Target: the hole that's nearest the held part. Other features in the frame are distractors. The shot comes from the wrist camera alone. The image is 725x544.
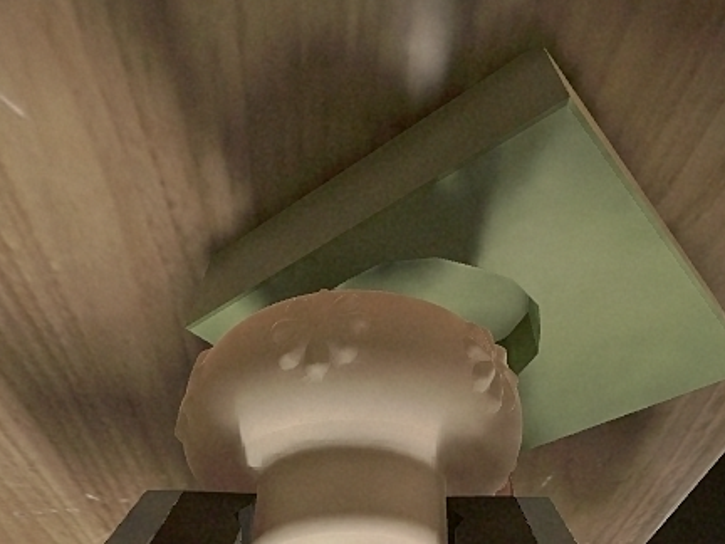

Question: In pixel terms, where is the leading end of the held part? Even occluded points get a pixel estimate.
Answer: [357, 371]
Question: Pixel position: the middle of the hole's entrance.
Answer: [423, 341]
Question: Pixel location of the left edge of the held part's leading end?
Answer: [221, 374]
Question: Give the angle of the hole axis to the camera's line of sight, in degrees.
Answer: 55°
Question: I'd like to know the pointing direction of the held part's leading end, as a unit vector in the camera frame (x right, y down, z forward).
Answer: [-0.02, -0.58, 0.82]
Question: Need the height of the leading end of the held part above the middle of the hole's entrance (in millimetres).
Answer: 21.3 mm
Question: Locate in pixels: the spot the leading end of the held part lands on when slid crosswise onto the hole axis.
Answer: [428, 437]
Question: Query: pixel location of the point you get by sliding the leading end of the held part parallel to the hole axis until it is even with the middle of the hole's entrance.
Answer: [363, 274]
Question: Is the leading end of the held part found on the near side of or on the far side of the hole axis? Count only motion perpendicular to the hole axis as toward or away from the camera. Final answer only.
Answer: near side
